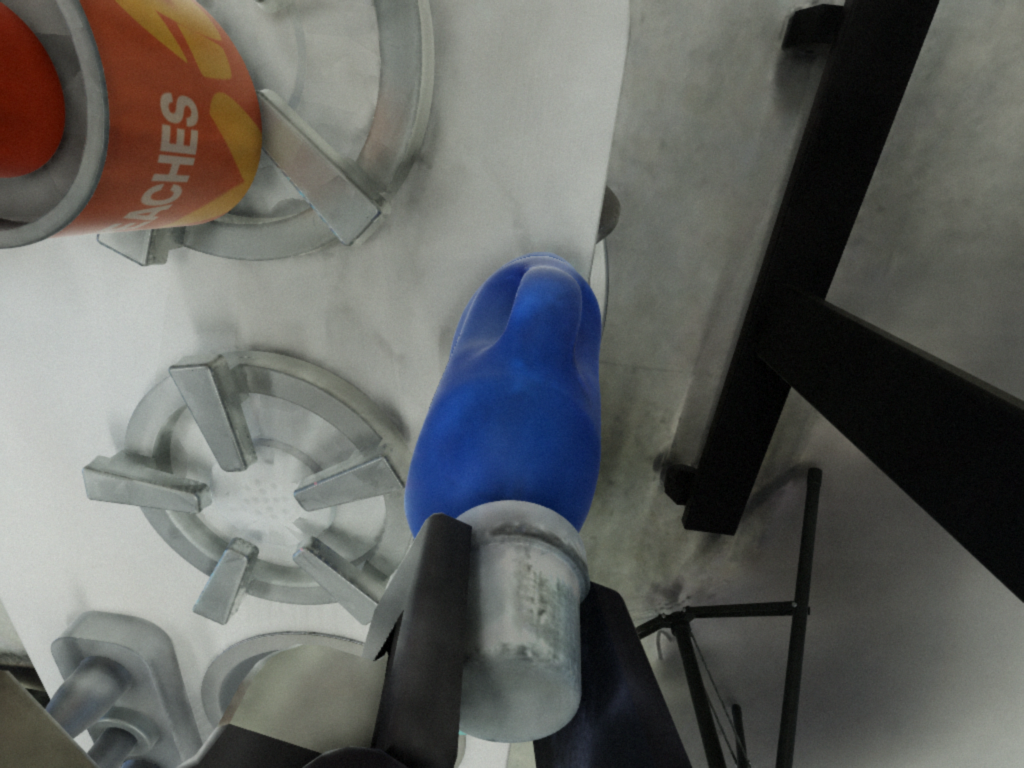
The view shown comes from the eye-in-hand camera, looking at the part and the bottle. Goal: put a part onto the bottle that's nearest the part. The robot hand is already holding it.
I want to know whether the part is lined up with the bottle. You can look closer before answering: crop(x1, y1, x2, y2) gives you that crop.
crop(340, 458, 650, 768)
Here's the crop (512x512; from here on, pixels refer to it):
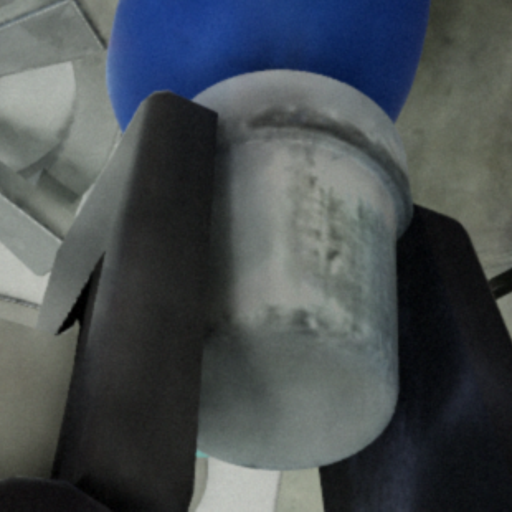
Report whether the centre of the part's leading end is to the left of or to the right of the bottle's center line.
right
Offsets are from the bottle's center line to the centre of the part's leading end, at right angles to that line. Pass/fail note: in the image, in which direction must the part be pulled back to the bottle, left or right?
Left
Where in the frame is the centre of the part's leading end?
(283, 164)
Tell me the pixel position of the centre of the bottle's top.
(252, 129)
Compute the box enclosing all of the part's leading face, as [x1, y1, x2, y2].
[162, 67, 405, 250]
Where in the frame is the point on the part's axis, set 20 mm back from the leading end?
(276, 348)
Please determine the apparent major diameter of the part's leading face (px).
243 px
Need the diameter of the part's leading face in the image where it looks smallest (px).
182 px
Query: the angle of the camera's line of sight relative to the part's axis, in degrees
45°
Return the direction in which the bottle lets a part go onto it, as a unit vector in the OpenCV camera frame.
[0.08, -0.42, 0.90]
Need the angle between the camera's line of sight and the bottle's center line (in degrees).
43°
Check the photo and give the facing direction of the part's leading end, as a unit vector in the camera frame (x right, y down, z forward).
[0.03, -0.43, 0.90]
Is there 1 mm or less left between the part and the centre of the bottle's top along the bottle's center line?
no
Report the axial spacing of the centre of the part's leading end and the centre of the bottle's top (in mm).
4 mm
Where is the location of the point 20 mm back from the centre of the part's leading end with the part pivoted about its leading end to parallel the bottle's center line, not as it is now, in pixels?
(263, 346)
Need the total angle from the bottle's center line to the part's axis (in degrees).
3°
